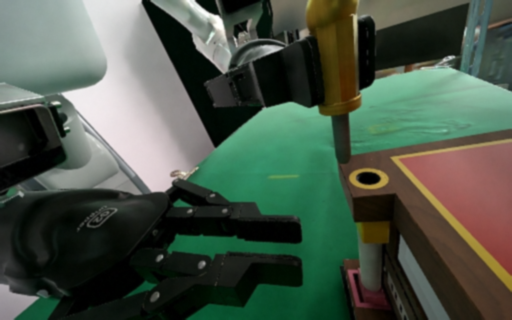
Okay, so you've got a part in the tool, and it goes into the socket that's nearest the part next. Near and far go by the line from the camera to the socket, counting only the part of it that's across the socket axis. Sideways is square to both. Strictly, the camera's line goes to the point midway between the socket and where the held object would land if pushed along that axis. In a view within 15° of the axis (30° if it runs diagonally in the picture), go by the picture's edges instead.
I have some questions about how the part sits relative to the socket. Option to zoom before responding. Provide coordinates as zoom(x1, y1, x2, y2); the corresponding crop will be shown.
zoom(290, 80, 400, 190)
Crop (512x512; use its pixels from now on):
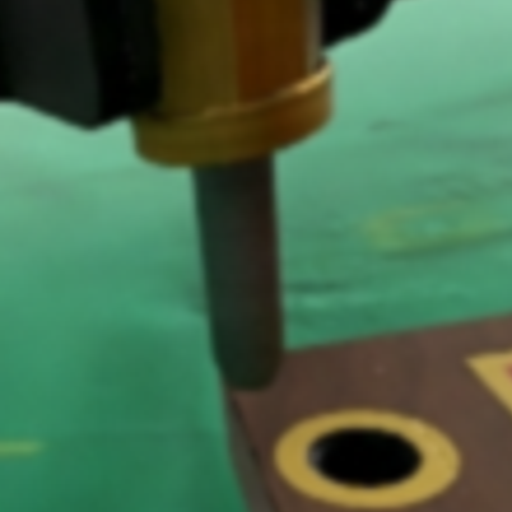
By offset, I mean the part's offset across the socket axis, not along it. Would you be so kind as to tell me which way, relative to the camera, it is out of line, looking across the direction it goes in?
Away from the camera
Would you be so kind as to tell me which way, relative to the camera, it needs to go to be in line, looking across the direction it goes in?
Toward the camera
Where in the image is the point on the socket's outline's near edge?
(366, 483)
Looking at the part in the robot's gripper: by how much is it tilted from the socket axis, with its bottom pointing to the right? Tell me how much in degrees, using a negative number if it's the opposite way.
-1
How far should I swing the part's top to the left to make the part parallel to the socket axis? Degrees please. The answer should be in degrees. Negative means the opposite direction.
1
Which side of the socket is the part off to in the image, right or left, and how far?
Left, 8.2 mm
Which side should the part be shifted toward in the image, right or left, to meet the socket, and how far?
Right, 8.2 mm
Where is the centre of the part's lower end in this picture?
(250, 380)
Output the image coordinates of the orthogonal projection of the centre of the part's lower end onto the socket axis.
(360, 412)
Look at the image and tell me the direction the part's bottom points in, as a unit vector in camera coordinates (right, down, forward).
[0.32, 0.82, 0.47]
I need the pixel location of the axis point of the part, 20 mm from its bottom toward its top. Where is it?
(233, 179)
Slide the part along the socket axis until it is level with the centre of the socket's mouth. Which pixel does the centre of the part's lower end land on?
(254, 420)
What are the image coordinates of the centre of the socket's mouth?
(362, 455)
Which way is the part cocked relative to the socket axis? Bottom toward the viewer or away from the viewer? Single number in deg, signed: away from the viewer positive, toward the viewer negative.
2
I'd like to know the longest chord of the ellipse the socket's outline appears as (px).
101
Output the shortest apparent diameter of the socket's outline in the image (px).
53
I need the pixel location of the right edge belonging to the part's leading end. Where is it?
(281, 379)
